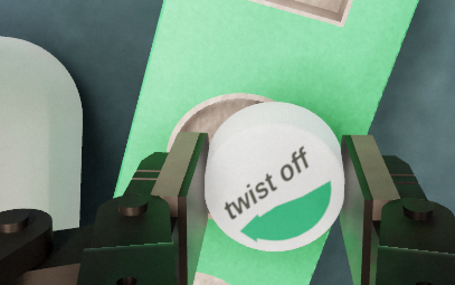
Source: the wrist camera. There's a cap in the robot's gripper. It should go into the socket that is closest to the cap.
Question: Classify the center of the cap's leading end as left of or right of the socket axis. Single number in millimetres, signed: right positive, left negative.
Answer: 8.3
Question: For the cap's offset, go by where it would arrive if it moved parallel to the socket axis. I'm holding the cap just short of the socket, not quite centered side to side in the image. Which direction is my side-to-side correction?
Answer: Leftward.
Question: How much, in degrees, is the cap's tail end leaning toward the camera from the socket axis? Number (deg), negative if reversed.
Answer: 4
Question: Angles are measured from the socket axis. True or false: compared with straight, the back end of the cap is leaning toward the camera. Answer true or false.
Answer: true
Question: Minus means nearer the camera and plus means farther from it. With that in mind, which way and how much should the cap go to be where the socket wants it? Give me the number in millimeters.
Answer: +2.1 mm
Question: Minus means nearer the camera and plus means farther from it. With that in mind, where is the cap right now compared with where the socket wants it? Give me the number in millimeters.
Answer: -2.1 mm
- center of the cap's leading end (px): (274, 165)
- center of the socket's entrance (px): (241, 161)
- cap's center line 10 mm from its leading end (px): (274, 185)
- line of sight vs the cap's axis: 27 degrees
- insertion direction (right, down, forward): [0.00, -0.33, 0.95]
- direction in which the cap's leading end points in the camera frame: [0.01, -0.26, 0.97]
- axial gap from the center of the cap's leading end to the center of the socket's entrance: 4.9 mm
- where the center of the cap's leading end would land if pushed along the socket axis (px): (274, 155)
